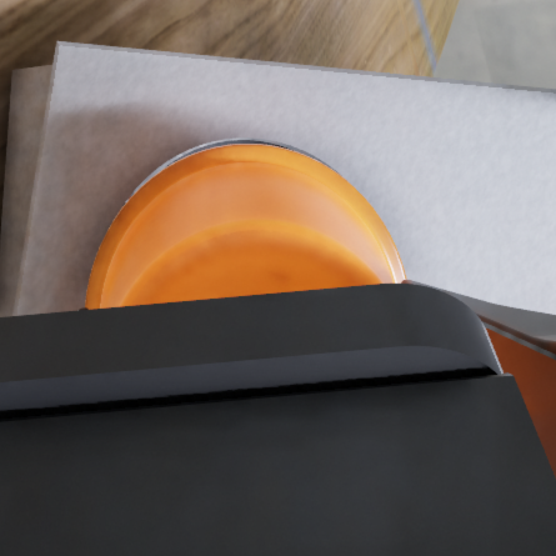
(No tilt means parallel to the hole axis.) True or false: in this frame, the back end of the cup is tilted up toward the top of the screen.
False
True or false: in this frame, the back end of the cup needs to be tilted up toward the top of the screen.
True
